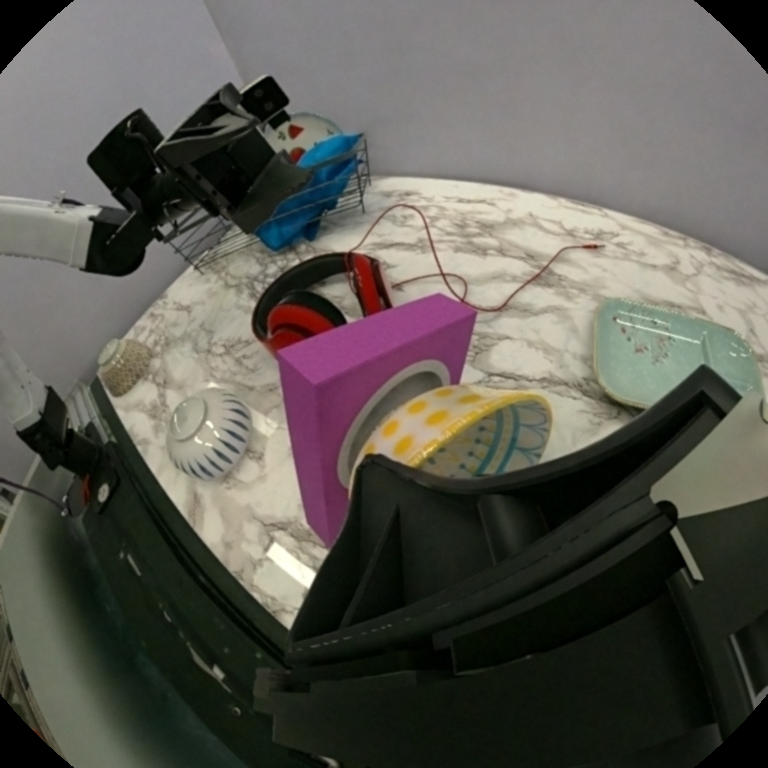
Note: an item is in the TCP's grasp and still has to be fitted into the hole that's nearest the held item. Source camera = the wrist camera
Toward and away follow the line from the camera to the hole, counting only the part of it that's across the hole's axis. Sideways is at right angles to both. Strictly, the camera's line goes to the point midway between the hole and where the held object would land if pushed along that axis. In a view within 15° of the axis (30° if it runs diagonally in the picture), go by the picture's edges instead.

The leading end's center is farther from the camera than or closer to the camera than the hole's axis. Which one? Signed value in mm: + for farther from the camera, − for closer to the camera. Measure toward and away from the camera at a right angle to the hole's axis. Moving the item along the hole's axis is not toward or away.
0
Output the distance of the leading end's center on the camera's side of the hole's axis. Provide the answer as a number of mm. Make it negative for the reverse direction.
0
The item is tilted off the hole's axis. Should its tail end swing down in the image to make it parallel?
no
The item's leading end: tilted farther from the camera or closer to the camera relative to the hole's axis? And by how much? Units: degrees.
11.0° farther
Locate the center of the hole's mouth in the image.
[399, 430]
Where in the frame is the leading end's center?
[406, 436]
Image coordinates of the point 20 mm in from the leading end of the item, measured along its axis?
[427, 459]
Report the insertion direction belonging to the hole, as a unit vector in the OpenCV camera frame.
[-0.68, -0.50, 0.54]
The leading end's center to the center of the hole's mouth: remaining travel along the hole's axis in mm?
6 mm
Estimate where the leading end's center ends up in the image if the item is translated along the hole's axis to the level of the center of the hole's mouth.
[399, 430]
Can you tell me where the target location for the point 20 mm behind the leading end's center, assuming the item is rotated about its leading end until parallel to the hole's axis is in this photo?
[432, 457]
